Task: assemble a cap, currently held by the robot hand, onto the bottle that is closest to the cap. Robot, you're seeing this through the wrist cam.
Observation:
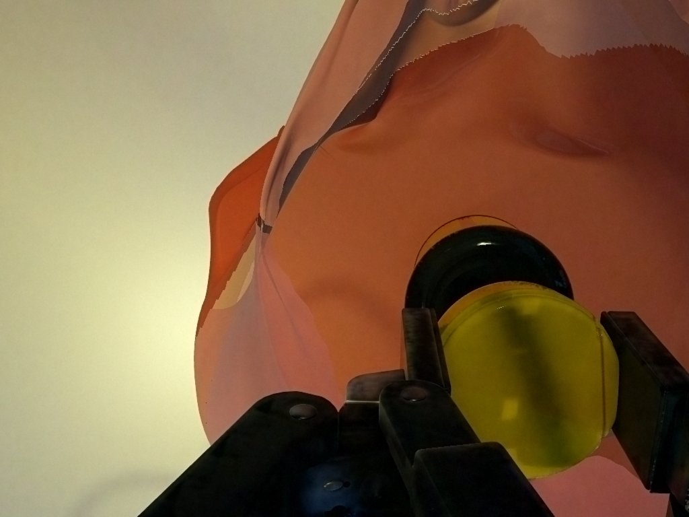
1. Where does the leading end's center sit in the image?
(511, 367)
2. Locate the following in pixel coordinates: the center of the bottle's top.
(494, 326)
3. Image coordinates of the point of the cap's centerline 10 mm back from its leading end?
(521, 380)
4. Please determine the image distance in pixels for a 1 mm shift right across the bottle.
3.9
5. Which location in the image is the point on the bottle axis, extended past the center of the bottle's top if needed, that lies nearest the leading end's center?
(502, 347)
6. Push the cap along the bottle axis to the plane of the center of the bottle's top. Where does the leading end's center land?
(502, 343)
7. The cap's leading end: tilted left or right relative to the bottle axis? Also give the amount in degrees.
6° left
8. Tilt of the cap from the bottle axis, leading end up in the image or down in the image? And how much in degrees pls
2° up
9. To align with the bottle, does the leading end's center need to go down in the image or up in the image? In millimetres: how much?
4.4 mm up
